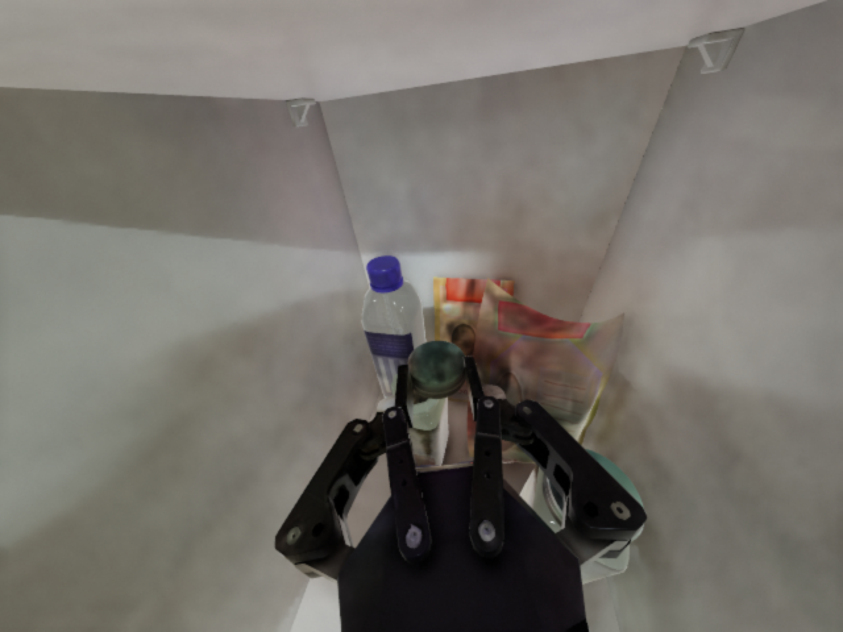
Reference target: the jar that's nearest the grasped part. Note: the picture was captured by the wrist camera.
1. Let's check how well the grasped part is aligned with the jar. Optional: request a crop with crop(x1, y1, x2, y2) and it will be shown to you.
crop(330, 310, 500, 480)
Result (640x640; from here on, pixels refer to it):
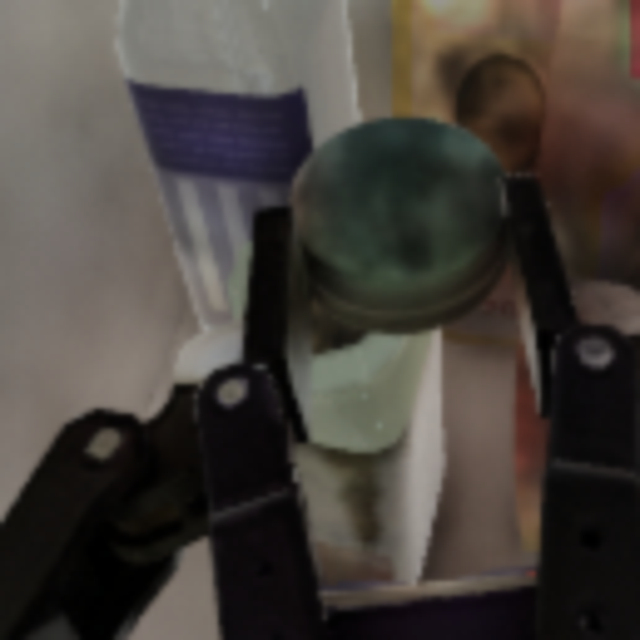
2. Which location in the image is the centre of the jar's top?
(316, 280)
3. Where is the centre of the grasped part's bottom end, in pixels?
(401, 242)
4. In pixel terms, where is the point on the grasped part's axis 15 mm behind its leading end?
(397, 193)
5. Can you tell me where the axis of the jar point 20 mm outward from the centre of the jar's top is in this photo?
(305, 220)
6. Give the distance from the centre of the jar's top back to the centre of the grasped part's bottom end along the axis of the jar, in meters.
0.010 m
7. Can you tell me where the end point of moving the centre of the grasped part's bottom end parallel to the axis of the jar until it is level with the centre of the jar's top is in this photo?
(404, 271)
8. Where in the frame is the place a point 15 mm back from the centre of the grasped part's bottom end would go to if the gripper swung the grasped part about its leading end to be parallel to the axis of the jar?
(397, 194)
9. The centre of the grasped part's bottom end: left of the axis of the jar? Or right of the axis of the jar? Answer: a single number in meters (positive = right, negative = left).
0.019
